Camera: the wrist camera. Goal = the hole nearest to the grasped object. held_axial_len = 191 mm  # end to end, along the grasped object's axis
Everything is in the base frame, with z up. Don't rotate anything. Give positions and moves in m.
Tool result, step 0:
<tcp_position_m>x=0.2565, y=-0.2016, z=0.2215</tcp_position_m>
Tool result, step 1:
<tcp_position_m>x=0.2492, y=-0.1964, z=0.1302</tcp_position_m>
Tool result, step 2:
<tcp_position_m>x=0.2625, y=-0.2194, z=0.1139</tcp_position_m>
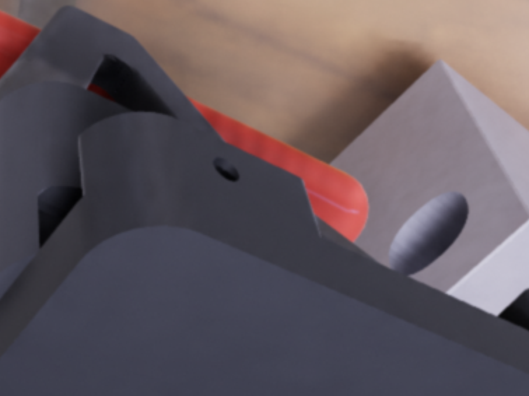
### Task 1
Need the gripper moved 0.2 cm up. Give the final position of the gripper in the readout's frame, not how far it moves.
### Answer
x=0.2625, y=-0.2194, z=0.1159
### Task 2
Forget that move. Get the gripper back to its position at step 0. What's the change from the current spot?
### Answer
x=-0.0060, y=0.0178, z=0.1076
